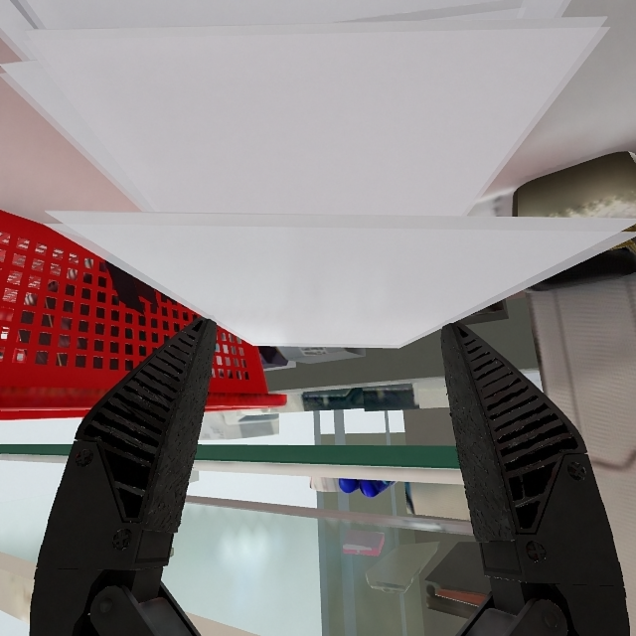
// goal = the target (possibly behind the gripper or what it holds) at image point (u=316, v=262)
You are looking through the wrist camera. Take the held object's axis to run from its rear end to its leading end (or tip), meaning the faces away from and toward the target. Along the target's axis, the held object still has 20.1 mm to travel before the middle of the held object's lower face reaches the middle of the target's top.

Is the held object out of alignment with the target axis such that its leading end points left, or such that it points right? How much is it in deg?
Right, 3.7 degrees

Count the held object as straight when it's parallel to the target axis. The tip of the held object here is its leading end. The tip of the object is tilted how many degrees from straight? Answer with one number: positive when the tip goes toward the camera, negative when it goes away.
+4.3°

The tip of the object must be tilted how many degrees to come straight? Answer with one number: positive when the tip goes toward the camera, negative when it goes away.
-4.3°

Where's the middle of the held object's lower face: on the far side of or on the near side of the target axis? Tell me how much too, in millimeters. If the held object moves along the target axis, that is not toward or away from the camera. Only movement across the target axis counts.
Far side, 6 mm

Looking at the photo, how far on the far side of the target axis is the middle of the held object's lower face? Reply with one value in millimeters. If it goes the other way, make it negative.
6

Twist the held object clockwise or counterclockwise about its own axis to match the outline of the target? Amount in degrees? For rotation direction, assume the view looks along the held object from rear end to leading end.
Clockwise, 1.2 degrees

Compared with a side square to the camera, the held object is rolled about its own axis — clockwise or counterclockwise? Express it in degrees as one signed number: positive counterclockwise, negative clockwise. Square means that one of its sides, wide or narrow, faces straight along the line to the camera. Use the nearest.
-1.0
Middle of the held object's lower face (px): (329, 318)
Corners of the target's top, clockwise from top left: (17, 38), (614, 24), (389, 317), (241, 323)
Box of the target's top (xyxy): [17, 24, 614, 323]
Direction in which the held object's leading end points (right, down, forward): [0.02, -0.98, 0.17]
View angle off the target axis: 67.3 degrees
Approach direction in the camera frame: [-0.04, -0.97, 0.25]
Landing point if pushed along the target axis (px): (326, 268)
